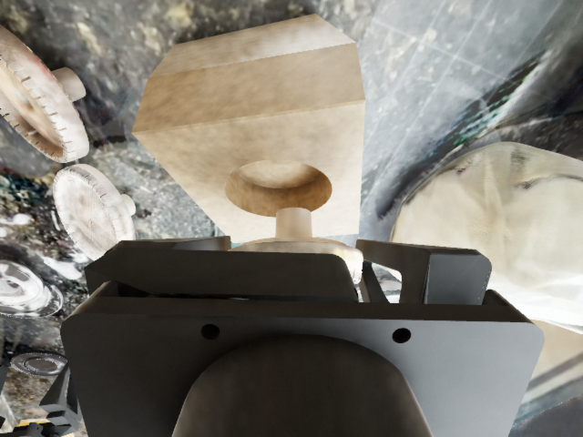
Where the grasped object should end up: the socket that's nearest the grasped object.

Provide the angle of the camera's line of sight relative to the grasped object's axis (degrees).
71

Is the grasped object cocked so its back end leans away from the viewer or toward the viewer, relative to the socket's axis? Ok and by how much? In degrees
9 degrees away

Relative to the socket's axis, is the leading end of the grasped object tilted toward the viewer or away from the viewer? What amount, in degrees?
9 degrees toward

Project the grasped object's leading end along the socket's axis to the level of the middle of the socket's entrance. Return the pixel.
x=293, y=192

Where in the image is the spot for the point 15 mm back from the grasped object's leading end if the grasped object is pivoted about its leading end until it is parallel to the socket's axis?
x=294, y=238

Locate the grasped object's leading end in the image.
x=293, y=212

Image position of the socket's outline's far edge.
x=279, y=217

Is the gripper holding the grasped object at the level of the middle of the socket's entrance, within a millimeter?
no

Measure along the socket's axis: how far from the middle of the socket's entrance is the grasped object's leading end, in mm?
13.4 mm

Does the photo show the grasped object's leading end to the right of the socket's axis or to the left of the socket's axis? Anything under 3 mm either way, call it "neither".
right

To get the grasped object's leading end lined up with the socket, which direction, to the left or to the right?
left

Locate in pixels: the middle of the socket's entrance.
x=278, y=193
